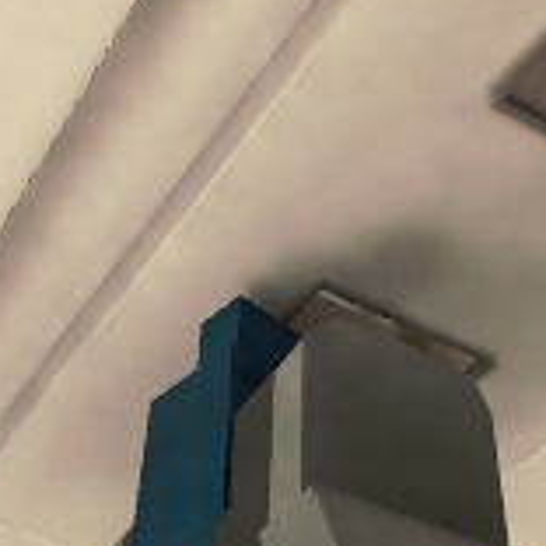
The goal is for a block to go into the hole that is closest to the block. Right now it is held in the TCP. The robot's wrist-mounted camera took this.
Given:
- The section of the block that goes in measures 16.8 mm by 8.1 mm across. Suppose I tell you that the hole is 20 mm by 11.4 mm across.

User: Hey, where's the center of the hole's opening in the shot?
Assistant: (372, 358)
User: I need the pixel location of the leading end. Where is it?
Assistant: (276, 354)
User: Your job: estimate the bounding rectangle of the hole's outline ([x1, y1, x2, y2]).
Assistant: [275, 293, 481, 410]
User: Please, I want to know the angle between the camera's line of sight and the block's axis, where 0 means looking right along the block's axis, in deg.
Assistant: 50
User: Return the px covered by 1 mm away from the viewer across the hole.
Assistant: 6.3
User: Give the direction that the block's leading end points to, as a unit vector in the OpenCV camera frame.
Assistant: [0.09, -0.74, 0.67]
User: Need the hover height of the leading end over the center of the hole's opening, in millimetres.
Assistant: 3.6
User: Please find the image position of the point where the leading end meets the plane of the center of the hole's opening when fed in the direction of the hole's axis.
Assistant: (277, 327)
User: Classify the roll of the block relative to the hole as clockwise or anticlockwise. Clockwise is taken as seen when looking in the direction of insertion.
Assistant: clockwise
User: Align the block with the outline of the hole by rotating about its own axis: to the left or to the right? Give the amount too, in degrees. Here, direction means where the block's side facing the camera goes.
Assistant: 11° left
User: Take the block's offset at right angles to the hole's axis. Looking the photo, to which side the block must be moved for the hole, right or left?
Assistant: Right
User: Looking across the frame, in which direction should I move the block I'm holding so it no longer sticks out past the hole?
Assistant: To the right.
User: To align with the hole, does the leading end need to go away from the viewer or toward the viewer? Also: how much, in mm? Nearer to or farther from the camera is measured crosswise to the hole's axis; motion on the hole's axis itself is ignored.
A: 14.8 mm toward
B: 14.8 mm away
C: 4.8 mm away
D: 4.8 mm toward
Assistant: C
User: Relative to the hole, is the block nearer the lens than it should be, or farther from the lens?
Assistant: Nearer
